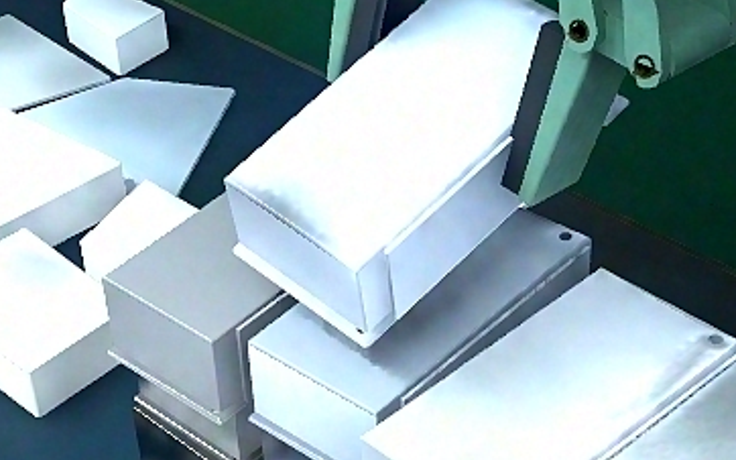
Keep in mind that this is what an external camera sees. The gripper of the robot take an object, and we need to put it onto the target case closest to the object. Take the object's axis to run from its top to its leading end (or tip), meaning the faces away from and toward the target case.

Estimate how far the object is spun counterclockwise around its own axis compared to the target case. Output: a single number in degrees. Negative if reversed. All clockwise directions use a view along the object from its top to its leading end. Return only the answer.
-3
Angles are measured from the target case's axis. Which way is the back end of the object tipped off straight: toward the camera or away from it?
The back end is tipped toward the camera.
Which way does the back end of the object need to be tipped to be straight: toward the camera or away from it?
The back end needs to be tipped away from the camera.
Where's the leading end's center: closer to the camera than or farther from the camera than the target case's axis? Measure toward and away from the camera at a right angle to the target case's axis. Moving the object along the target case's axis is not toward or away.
farther
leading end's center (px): (429, 177)
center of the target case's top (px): (425, 289)
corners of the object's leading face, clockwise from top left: (231, 251), (487, 22), (631, 102), (366, 349)
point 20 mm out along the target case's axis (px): (424, 237)
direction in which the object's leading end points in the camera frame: [0.24, 0.52, 0.82]
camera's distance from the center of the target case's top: 52.2 cm
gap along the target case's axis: 36 mm
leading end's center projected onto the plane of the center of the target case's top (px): (430, 274)
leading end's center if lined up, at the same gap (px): (424, 192)
